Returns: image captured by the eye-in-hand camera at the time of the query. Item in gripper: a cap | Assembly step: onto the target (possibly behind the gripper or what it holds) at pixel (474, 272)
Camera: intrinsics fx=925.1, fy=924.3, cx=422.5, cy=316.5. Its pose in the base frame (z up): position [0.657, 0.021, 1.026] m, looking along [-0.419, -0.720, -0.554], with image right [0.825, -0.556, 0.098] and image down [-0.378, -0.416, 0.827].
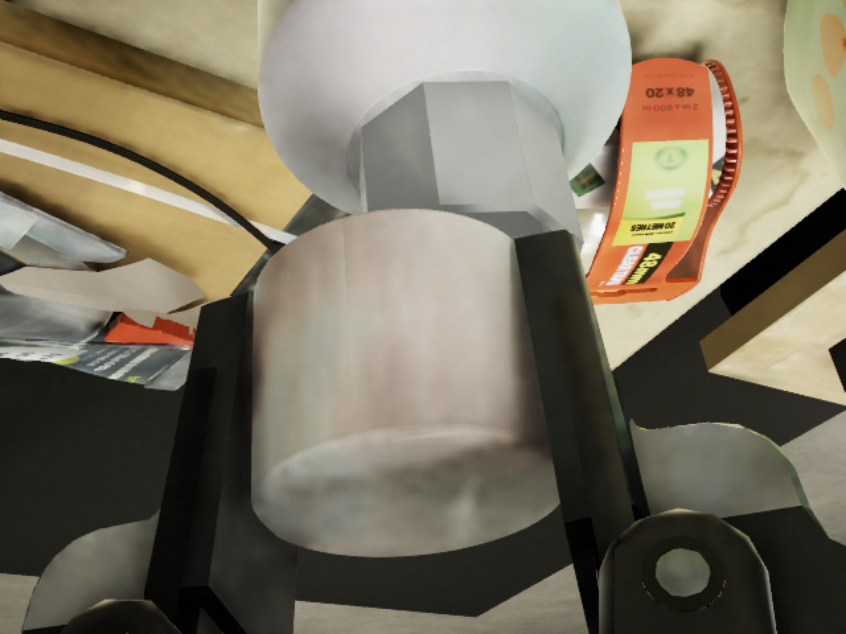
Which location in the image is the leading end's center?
(395, 297)
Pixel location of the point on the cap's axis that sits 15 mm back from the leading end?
(405, 412)
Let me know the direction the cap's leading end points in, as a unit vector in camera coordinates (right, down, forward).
[-0.09, -0.83, 0.54]
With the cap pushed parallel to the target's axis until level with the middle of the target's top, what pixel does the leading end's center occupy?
(392, 269)
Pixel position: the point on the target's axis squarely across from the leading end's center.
(478, 300)
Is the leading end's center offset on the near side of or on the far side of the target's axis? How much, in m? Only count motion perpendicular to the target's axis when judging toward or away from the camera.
0.0028 m to the near side
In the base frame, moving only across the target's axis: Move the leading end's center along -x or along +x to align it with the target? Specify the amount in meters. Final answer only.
0.0070 m +x
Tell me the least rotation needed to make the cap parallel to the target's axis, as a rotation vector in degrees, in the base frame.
[0, 1, 0]
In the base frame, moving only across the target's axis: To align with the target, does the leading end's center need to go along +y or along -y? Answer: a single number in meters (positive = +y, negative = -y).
-0.0071
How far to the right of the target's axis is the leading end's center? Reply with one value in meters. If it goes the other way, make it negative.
-0.0096
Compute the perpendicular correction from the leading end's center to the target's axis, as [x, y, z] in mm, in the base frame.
[7.0, -7.1, 0.0]
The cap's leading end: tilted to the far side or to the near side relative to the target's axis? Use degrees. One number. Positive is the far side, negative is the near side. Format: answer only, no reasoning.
-1
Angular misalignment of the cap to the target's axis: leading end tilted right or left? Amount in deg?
1 degree right
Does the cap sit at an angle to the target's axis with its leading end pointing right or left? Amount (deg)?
1 degree right
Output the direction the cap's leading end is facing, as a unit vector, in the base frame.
[0.01, 0.01, -1.00]
